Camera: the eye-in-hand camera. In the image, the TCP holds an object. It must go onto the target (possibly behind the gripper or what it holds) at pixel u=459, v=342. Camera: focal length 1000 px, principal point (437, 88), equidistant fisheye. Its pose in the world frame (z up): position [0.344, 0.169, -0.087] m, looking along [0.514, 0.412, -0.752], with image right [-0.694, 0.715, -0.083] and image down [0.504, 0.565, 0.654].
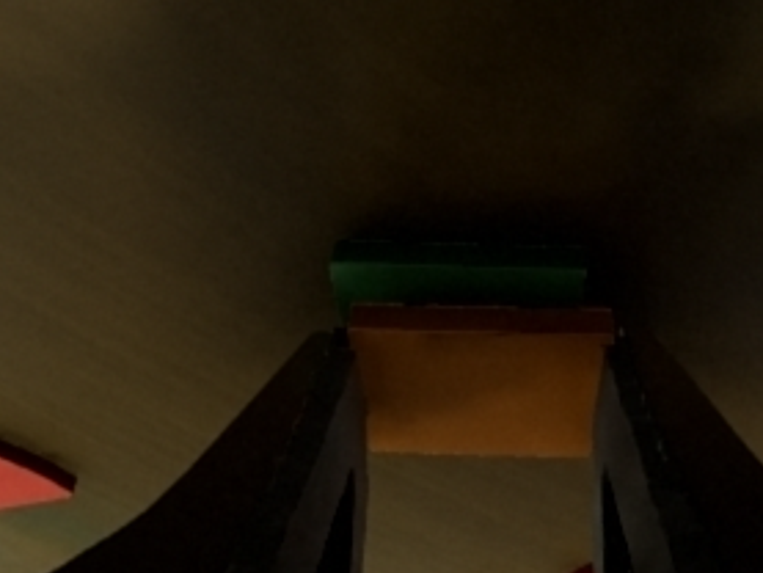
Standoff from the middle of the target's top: 3.2 mm
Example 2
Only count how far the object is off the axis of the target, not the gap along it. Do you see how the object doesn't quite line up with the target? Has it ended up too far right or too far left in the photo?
It's ended up too far right.
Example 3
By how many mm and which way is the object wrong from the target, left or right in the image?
2.4 mm right
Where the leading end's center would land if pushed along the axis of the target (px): (482, 348)
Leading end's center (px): (480, 374)
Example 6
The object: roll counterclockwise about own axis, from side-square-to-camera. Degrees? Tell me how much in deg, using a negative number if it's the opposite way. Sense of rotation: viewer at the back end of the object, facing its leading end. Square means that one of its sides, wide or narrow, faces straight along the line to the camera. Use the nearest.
0.9
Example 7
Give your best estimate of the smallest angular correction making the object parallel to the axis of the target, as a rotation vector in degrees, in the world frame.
[2, 0, 0]
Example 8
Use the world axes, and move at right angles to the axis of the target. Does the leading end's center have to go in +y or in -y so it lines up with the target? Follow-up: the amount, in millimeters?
-y, 2.4 mm
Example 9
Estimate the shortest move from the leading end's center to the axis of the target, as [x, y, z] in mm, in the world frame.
[1.0, -2.4, 0.0]
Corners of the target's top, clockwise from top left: (327, 262), (586, 271), (572, 406), (355, 397)
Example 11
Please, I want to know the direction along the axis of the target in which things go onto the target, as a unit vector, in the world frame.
[0.00, 0.00, -1.00]
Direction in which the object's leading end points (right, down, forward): [0.06, -0.67, 0.74]
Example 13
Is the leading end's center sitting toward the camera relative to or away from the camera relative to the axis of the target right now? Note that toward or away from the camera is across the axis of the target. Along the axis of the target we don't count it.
Away
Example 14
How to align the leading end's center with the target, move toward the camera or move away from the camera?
Toward
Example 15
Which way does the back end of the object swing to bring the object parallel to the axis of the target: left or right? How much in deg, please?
Left, 1.6°
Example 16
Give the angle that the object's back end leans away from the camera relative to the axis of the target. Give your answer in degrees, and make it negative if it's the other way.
1.2
